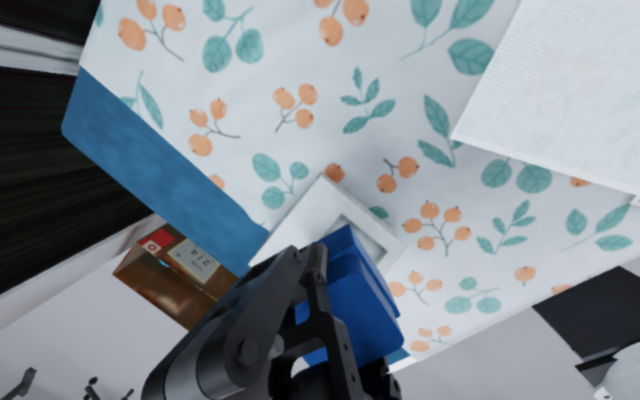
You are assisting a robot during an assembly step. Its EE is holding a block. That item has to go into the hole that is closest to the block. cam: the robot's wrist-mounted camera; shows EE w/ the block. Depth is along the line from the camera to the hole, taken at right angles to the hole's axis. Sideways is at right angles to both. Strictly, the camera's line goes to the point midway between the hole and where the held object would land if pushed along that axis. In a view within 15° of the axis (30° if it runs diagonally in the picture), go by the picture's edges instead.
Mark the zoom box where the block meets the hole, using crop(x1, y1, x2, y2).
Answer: crop(220, 160, 420, 360)
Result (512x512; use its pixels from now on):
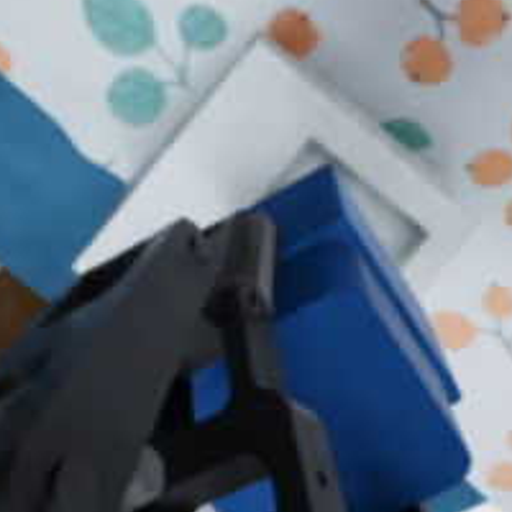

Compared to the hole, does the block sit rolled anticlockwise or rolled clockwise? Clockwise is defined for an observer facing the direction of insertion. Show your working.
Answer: Across its leading end, its midline runs from (214, 327) to (379, 239)
Matched to the hole, that would run from (233, 346) to (360, 217)
So it's rolled about 18° clockwise
Answer: Clockwise

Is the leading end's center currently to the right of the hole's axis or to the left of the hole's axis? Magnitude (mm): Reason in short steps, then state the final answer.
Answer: Leading end at (294, 284), hole at (320, 247)
Gap along the axis ≈ 38.9 mm
Pushed straight in, it lands at (281, 245)
Its miss has a component of 35.2 px to the left
Scale that way ≈ 2.51 px/mm
Offset = 35.2 / 2.51 = 14.0 mm
Answer: Left, 14.0 mm

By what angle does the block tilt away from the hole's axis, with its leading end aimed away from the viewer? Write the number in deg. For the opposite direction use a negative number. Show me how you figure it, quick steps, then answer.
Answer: Leading end at (294, 284)
30 mm back along its center line: (299, 348)
If it were straight, that would be at (309, 329)
The difference has a component of 14.0 px away from the viewer
At about 3.51 px/mm, that's 14.0 / 3.51 = 4.0 mm
Its rear end leans asin(4.0 / 30) = 8° that way, so its leading end points toward the viewer
Answer: -8

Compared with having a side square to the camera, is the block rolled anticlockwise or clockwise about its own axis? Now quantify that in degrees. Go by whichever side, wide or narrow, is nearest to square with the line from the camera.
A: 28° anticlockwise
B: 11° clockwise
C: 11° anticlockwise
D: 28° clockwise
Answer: A

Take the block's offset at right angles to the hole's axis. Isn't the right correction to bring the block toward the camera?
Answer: No

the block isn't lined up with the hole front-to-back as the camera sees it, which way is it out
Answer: forward, toward the camera

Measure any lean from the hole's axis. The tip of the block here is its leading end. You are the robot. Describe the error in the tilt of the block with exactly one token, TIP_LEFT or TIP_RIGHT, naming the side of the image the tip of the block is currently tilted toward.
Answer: TIP_RIGHT

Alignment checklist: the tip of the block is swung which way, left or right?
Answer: right
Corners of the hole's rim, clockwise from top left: (310, 135), (431, 234), (330, 355), (207, 260)
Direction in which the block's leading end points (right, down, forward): [0.03, -0.26, 0.97]
